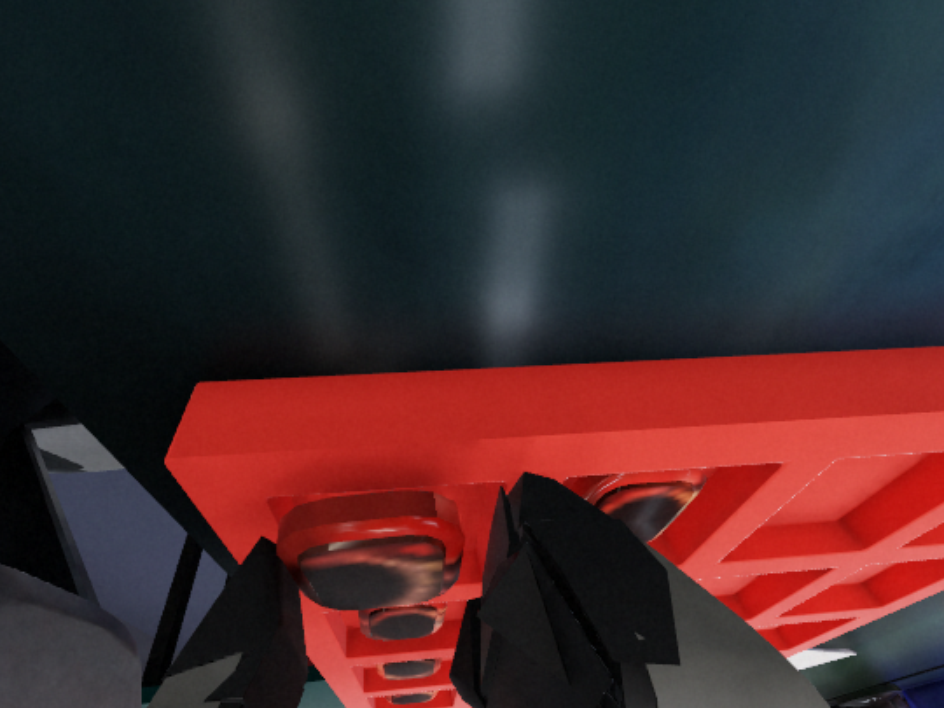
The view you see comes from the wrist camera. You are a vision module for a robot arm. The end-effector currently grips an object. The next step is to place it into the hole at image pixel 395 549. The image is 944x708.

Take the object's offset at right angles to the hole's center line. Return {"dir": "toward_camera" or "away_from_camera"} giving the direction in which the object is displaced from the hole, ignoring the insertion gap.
{"dir": "toward_camera"}

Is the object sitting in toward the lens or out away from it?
in

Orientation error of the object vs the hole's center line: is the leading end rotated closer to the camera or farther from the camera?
Closer

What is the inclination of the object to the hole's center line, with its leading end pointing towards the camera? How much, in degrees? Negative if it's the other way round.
+4

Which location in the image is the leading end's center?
(375, 535)

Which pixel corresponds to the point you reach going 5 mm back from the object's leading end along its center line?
(377, 559)

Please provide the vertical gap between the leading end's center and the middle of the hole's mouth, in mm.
8.6 mm

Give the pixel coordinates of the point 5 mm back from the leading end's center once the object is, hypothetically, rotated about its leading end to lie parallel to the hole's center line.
(376, 558)

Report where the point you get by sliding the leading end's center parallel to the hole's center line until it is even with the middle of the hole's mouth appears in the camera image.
(374, 500)
